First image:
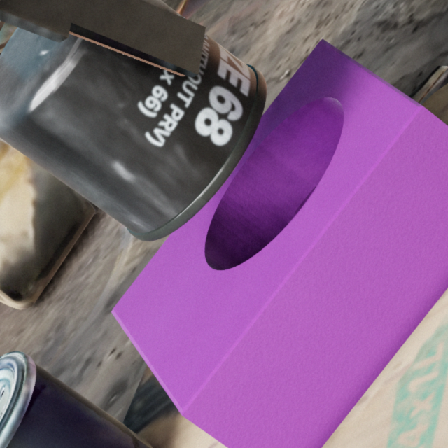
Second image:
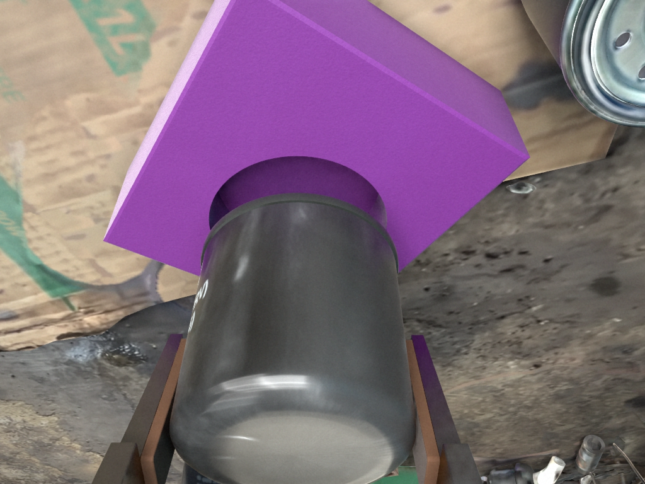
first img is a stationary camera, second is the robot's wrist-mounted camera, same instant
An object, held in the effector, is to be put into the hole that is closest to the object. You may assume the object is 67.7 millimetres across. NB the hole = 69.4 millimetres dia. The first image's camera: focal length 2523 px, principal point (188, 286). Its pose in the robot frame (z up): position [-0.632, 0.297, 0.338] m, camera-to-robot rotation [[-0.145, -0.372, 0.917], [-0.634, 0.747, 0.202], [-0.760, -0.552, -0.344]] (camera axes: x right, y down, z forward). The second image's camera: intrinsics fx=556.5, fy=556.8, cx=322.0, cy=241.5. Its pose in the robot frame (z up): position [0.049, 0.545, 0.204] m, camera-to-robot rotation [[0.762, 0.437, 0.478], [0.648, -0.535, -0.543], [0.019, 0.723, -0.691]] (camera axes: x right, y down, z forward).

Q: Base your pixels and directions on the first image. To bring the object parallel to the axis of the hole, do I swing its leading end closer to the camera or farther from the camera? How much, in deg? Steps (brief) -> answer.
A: If it were straight, the object would be seen about 71° from end-on
It's seen about 70° from end-on
Its tail end leans 71 - 70 = 1° closer to the camera, so its leading end points farther from the camera
Answer: 1° closer
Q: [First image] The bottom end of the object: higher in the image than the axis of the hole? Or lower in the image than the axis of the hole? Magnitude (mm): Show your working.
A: Leading end at (202, 157), hole at (273, 183)
Gap along the axis ≈ 26.2 mm
Pushed straight in, it lands at (262, 202)
Its miss has a component of 22.2 px down in the image
Scale that way ≈ 3.02 px/mm
Offset = 22.2 / 3.02 = 7.4 mm
Answer: 7.4 mm lower
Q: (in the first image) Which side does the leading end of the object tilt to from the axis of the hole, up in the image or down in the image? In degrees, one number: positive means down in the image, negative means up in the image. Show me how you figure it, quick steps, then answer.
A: Leading end at (202, 157)
50 mm back along its center line: (83, 71)
If it were straight, that would be at (83, 68)
The difference has a component of 1.8 px down in the image
At about 3.13 px/mm, that's 1.8 / 3.13 = 0.6 mm
Its tail end leans asin(0.6 / 50) = 1° that way, so its leading end points up in the image
Answer: -1
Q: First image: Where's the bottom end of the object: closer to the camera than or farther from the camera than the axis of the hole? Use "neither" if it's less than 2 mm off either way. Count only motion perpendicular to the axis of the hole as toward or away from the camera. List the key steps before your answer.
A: The first image: leading end at (202, 157), hole at (273, 183)
The second image: leading end at (300, 263), hole at (298, 227)
Let g be the gap along the axis, d the offset away from the first image's camera, and s the offset downward in the first image
s ≈ 7.3 mm
In the first image it looks 23.5 mm out along the axis: 0.94 g + 0.35 d = 23.5
In the second image it looks 0.9 mm across the axis (right is positive): 0.88 d + 0.48 s = 0.9
Solving: g = 26.1 mm, d = -3.0 mm
Answer: closer
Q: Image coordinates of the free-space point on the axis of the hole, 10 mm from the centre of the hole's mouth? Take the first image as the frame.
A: (250, 166)
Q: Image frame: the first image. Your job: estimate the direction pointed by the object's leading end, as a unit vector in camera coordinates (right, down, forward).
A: [0.76, 0.54, 0.37]
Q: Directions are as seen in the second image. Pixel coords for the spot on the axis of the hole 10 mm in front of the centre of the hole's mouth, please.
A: (298, 245)
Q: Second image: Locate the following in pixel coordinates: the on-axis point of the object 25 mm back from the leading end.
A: (298, 321)
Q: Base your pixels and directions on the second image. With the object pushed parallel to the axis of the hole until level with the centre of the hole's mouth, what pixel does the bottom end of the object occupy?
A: (300, 212)
